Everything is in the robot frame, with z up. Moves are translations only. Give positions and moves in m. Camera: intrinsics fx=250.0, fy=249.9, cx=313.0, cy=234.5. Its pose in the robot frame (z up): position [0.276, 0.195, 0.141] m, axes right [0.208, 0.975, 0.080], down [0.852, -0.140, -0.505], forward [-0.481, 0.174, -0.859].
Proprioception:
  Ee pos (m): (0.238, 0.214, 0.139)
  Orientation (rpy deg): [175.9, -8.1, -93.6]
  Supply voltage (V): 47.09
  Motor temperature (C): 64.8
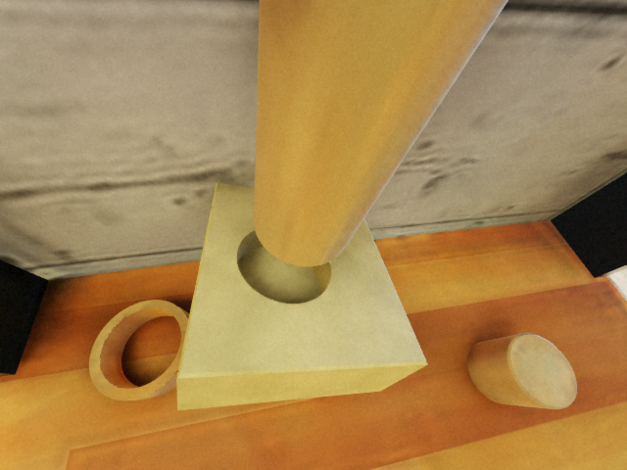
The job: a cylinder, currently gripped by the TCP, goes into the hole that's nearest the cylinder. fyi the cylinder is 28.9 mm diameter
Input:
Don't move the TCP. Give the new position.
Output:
(0.238, 0.214, 0.139)
